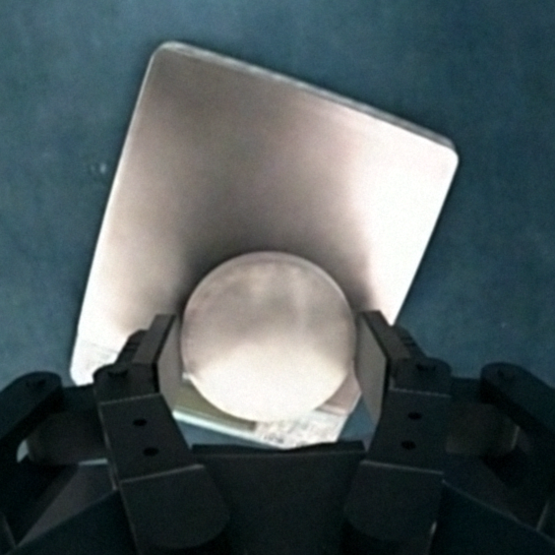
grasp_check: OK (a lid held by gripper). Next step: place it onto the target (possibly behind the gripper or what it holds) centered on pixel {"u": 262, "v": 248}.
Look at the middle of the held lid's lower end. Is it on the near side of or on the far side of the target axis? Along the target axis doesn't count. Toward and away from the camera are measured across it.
far side
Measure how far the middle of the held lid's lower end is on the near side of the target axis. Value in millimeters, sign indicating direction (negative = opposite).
-28.4
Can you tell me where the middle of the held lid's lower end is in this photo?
(267, 334)
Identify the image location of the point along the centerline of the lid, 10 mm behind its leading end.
(268, 346)
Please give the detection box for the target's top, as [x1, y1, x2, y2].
[74, 42, 463, 420]
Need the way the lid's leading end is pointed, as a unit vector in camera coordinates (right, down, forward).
[0.00, -0.24, 0.97]
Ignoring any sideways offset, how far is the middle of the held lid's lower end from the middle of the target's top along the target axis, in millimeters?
Hard to tell from nearly end-on: probably 0 to 8 mm. A look from the side would settle it.
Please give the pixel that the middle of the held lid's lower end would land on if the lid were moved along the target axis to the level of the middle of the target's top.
(267, 332)
